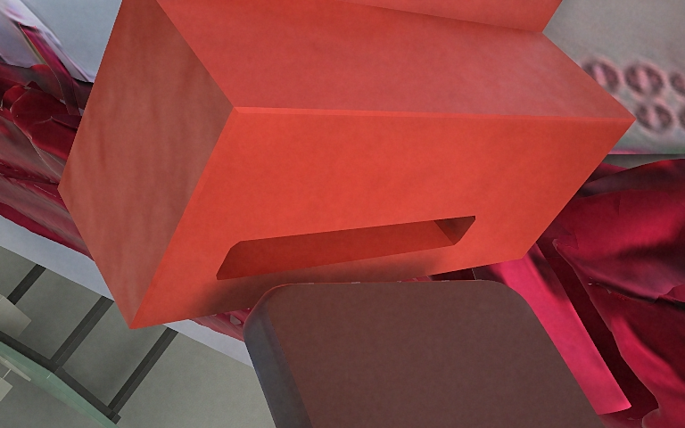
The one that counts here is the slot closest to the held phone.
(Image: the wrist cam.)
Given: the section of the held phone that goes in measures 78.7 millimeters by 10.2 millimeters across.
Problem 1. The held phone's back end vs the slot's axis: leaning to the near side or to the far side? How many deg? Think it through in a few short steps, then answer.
If it were straight, the held phone would be seen about 67° from end-on
It's seen about 63° from end-on
Its back end leans 67 - 63 = 4° to the near side, so its leading end points to the far side
So: 4 degrees to the near side
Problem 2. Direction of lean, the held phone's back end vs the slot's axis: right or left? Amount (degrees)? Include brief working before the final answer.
Leading end at (387, 289)
30 mm back along its center line: (446, 404)
If it were straight, that would be at (465, 395)
The difference has a component of 20.8 px left
At about 4.77 px/mm, that's 20.8 / 4.77 = 4.4 mm
Its back end leans asin(4.4 / 30) = 8° that way, so its leading end points right
So: 8 degrees left
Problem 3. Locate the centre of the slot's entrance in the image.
(362, 244)
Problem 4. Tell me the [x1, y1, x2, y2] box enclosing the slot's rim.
[212, 214, 479, 281]
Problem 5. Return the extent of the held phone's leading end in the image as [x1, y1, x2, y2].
[251, 275, 500, 306]
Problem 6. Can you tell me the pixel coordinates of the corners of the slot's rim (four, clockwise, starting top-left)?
(233, 241), (479, 214), (456, 245), (212, 281)
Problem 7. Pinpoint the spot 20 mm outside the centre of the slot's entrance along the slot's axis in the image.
(410, 307)
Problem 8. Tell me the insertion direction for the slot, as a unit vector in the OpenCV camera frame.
[-0.52, -0.70, 0.49]
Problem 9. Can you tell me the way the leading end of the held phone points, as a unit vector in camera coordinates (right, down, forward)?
[-0.38, -0.74, 0.55]
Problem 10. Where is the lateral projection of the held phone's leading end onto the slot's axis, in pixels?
(394, 286)
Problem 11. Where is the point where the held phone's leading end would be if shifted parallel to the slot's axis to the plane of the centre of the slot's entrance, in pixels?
(355, 247)
